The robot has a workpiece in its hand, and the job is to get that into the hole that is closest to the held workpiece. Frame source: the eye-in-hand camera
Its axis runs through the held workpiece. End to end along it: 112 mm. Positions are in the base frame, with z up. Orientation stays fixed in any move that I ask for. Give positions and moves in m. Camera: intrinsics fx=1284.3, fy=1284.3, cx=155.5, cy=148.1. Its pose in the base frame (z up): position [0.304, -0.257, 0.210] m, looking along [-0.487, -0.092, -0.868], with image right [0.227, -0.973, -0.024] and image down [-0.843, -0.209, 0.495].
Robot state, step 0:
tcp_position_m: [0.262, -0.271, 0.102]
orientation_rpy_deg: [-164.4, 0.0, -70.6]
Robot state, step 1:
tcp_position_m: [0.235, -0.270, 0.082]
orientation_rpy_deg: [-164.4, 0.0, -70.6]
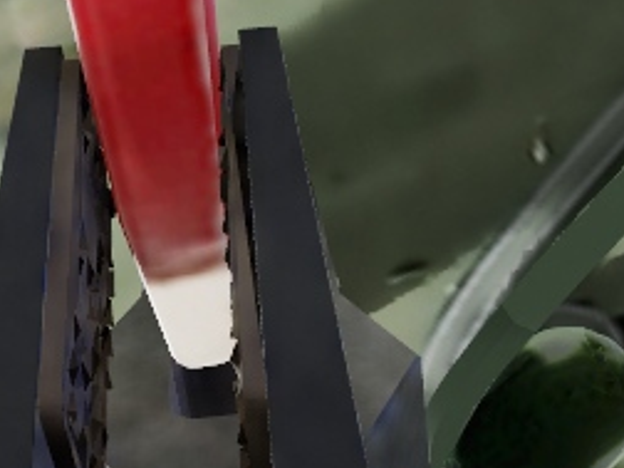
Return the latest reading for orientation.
[-164.4, 0.0, -70.6]
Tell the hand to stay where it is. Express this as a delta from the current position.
[0.000, 0.000, 0.000]
